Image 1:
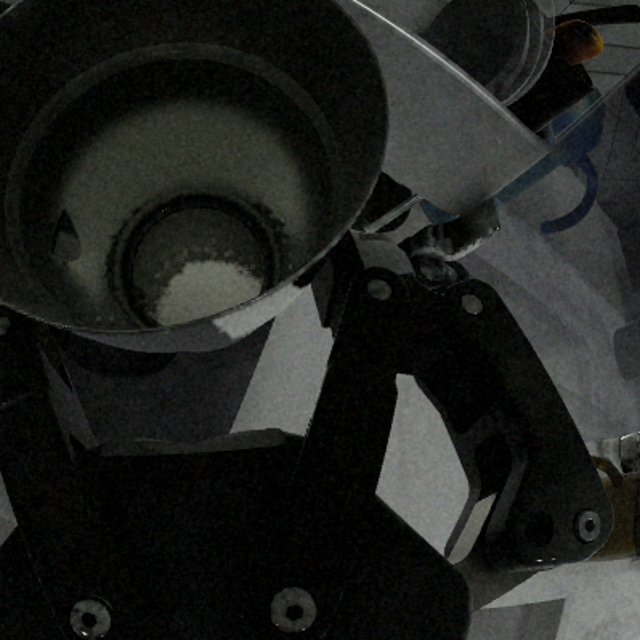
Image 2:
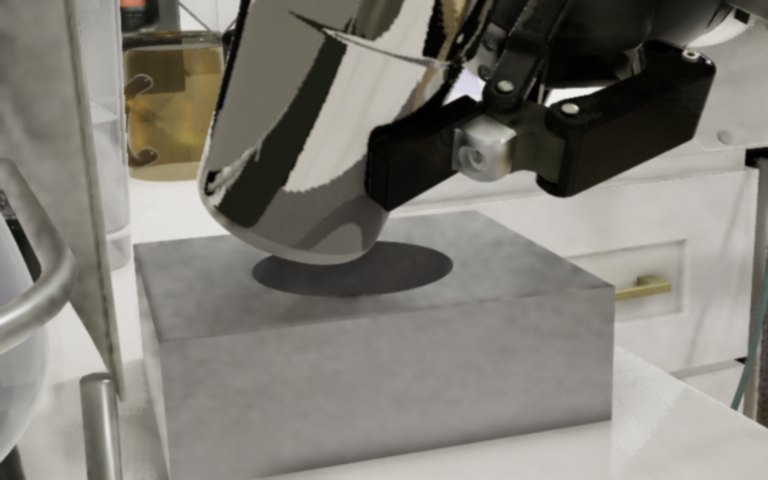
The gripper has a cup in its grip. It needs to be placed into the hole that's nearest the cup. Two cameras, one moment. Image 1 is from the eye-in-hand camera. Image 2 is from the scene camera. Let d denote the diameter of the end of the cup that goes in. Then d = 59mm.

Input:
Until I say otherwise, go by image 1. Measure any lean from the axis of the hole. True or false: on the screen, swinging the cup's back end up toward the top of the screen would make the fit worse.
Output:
False

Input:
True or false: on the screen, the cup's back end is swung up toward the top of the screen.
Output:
False

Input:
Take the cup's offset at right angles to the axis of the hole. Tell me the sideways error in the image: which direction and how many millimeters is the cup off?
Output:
Right, 24 mm

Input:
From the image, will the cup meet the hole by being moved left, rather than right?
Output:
Yes

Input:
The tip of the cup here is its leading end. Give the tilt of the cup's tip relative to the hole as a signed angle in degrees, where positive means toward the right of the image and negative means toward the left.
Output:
+24°

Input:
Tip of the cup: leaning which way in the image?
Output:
Right

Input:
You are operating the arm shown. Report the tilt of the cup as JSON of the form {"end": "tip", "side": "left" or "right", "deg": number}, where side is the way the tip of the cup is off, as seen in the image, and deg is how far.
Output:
{"end": "tip", "side": "right", "deg": 24}

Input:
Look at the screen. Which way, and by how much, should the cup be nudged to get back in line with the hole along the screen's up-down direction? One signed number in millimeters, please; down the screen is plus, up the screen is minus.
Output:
+7 mm

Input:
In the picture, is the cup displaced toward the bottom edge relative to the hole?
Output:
No
